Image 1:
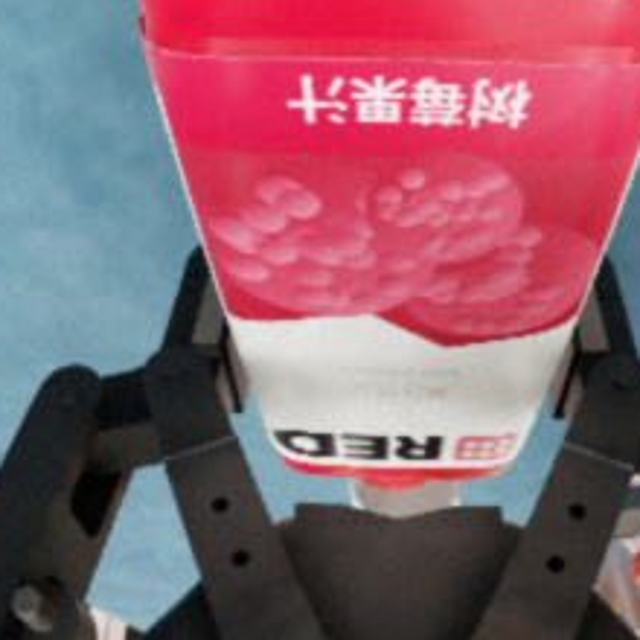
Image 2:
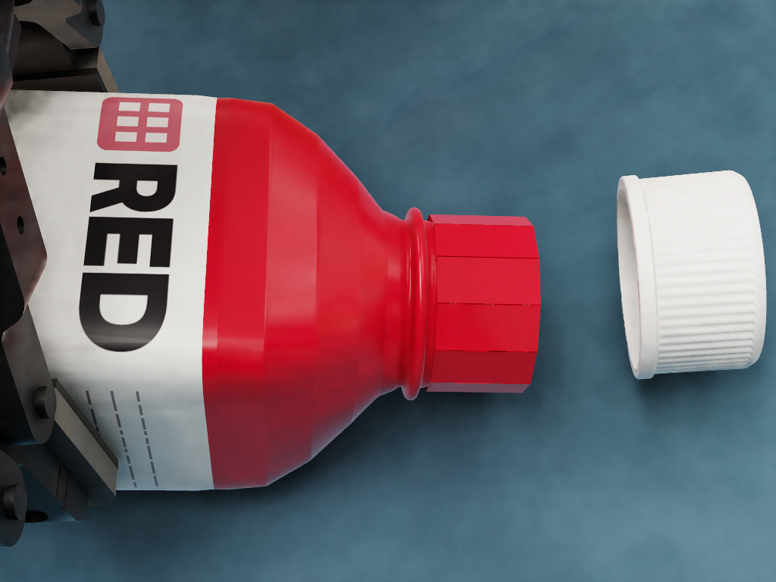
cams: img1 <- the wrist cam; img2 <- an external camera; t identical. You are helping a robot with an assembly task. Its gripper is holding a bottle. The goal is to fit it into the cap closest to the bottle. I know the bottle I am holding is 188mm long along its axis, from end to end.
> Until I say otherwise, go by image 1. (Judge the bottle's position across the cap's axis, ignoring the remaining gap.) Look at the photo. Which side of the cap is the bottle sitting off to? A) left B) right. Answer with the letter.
A
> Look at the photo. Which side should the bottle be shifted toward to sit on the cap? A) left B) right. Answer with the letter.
B
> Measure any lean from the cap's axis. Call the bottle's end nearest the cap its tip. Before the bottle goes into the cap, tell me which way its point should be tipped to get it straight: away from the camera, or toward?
Toward
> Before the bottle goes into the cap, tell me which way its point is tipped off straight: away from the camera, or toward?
Away
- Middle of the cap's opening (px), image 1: [406, 472]
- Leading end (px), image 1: [395, 440]
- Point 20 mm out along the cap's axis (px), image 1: [408, 441]
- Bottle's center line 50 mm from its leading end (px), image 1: [397, 367]
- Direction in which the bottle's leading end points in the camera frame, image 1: [0.01, 0.64, 0.77]
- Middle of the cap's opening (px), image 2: [627, 278]
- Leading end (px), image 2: [524, 304]
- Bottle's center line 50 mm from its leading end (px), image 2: [260, 299]
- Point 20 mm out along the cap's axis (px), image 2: [522, 286]
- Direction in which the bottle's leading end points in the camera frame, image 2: [1.00, 0.02, 0.07]
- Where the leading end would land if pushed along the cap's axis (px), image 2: [630, 296]
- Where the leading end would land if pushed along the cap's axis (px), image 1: [394, 472]
